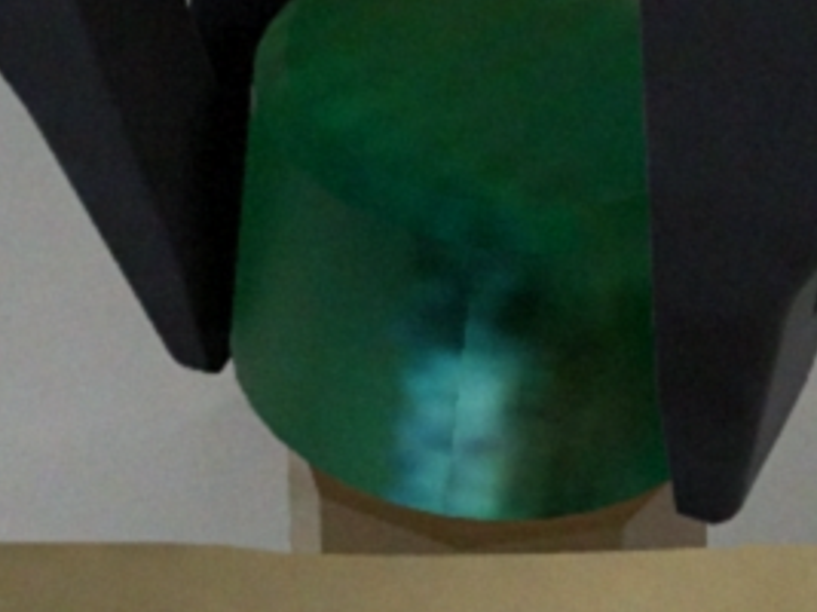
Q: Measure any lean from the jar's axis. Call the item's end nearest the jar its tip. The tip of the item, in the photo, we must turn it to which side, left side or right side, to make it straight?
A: right
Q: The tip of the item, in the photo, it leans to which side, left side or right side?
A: left
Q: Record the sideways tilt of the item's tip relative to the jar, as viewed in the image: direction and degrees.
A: Left, 5°
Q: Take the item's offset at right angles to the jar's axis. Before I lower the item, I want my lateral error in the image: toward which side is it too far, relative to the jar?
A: The left.
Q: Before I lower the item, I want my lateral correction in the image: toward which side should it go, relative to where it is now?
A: The right.
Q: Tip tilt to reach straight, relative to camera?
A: 2° toward the camera.
